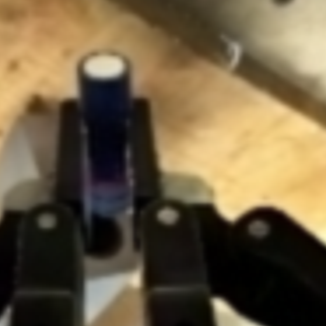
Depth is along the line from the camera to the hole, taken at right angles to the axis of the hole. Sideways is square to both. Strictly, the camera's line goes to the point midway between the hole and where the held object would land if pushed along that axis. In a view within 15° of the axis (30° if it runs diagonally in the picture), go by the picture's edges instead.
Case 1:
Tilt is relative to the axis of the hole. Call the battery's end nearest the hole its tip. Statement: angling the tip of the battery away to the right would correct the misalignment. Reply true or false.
false
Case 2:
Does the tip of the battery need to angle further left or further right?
Further left
